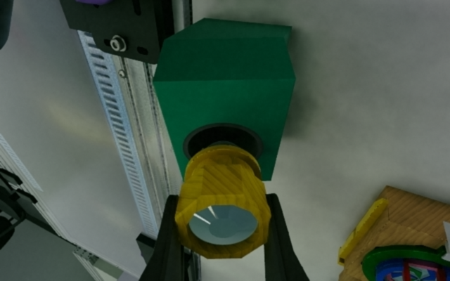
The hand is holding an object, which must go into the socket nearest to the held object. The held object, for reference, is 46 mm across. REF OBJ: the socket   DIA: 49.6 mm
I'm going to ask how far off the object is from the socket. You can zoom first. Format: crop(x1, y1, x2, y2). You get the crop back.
crop(120, 101, 300, 281)
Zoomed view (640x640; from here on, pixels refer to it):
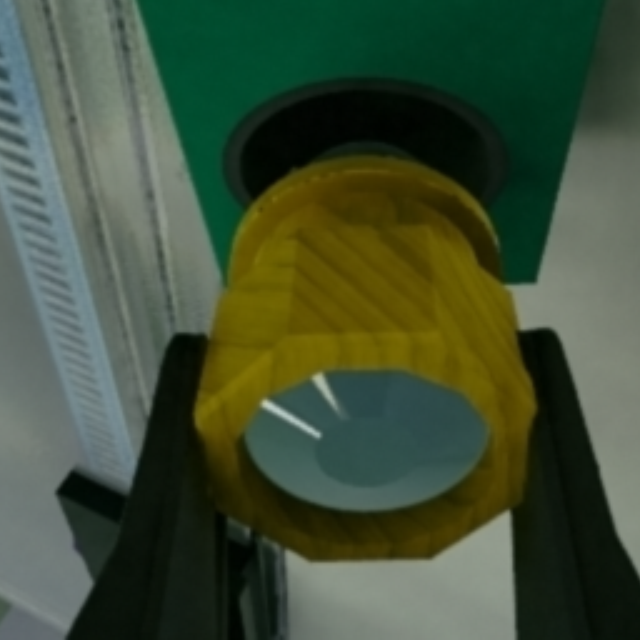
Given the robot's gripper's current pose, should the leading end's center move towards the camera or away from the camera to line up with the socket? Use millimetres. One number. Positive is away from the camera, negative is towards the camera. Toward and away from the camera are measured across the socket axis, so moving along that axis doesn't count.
0.0
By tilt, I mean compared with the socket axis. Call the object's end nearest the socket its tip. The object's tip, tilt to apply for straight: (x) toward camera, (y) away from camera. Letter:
x
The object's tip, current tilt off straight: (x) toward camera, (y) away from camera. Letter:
y
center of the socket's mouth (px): (365, 174)
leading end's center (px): (365, 198)
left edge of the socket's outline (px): (239, 174)
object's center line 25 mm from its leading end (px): (365, 282)
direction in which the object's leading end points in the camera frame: [-0.01, -0.51, 0.86]
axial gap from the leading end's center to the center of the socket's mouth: 5.9 mm
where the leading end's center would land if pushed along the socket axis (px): (365, 174)
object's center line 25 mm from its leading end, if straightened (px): (365, 315)
